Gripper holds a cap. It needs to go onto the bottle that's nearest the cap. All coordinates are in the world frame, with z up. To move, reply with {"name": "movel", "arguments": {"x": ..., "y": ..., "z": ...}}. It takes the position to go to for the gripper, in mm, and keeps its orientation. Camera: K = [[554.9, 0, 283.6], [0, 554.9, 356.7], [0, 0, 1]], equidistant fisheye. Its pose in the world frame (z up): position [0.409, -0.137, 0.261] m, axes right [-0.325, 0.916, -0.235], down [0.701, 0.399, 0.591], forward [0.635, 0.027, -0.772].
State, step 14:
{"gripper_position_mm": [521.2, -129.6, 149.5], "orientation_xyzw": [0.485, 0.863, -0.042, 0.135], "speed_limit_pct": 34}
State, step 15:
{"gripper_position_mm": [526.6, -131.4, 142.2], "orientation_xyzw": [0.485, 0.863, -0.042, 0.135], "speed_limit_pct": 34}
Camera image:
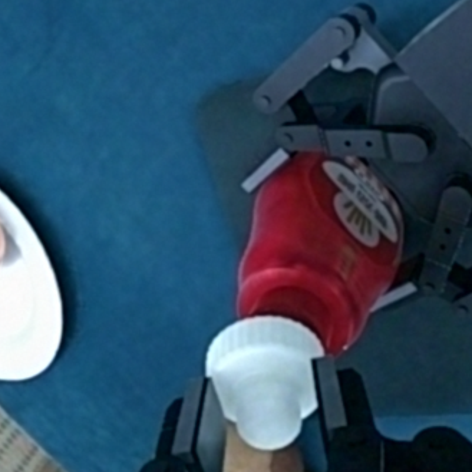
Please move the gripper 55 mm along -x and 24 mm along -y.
{"name": "movel", "arguments": {"x": 471.6, "y": -155.4, "z": 142.2}}
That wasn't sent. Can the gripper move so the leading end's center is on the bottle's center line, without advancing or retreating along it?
{"name": "movel", "arguments": {"x": 525.1, "y": -128.3, "z": 142.2}}
